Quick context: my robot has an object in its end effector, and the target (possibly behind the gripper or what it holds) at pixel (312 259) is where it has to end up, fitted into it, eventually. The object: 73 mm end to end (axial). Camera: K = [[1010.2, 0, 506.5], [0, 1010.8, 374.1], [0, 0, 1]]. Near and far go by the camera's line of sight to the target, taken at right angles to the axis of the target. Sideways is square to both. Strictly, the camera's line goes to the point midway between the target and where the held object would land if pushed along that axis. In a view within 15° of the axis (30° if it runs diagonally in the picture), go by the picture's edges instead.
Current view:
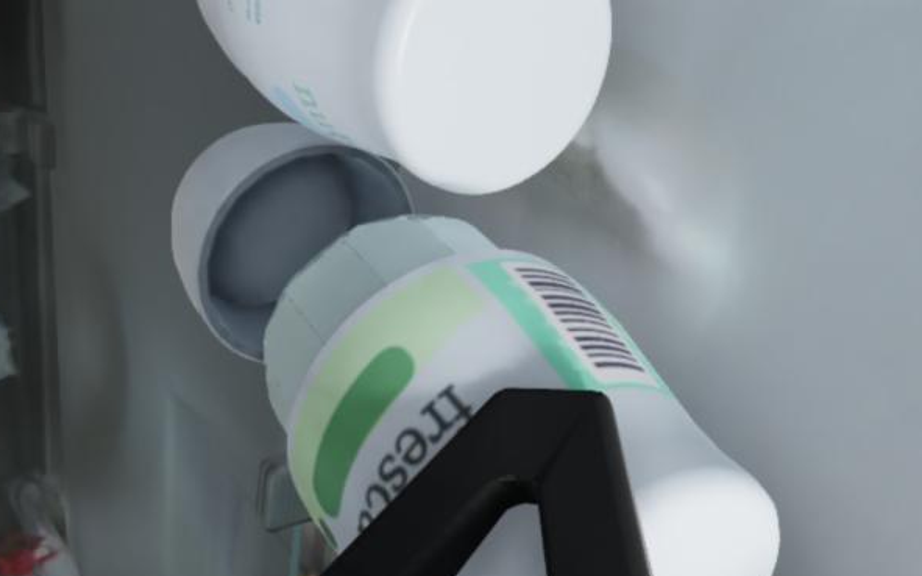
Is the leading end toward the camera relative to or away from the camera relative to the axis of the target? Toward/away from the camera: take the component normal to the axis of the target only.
Toward
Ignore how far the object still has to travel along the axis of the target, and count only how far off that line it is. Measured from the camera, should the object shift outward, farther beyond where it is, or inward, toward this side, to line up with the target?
Outward
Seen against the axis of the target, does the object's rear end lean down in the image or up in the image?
Down
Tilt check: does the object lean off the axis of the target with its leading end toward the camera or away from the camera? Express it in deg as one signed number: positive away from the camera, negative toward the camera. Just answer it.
1
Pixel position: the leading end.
[388, 331]
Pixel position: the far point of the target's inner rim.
[374, 314]
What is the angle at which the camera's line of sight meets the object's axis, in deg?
43°
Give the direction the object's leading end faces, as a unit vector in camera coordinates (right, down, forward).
[-0.53, -0.55, 0.65]
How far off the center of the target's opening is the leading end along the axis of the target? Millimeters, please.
52.5 mm
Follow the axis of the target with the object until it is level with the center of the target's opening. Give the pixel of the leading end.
[256, 212]
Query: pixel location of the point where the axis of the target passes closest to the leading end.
[445, 377]
